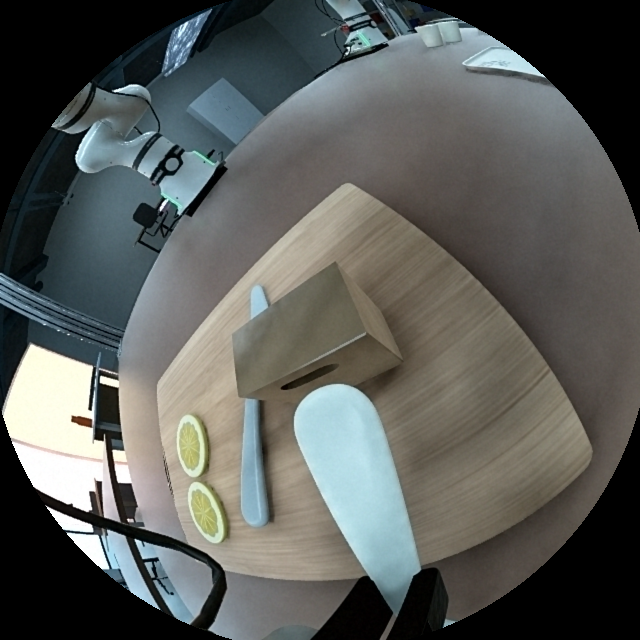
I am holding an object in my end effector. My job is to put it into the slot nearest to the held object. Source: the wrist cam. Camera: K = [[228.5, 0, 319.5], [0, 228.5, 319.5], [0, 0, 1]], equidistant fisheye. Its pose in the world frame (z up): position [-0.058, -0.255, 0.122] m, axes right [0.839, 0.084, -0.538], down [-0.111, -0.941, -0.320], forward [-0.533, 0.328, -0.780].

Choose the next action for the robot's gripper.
Tilt the object's back end 4° left and 6° towards the camera, pivoting on its leading end. Shift the object 2.4 mm left and 17.3 mm away from the camera. Then slide it straight in.
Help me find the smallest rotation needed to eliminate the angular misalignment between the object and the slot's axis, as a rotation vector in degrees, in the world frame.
[-7, -3, -1]
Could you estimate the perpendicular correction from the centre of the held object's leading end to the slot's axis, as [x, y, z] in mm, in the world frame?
[-10.1, -4.4, -13.6]
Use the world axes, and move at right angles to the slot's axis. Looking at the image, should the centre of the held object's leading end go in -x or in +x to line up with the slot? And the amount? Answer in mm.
-x, 10.1 mm
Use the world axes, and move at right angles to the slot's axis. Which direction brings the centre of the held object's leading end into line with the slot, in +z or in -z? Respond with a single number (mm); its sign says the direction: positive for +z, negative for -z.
-13.6
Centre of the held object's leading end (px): [319, 388]
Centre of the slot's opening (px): [308, 378]
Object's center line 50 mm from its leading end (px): [381, 545]
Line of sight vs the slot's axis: 72°
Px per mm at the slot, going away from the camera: 0.9
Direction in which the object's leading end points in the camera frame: [-0.33, -0.85, 0.42]
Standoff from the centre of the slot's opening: 9.1 mm
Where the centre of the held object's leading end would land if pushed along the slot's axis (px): [311, 358]
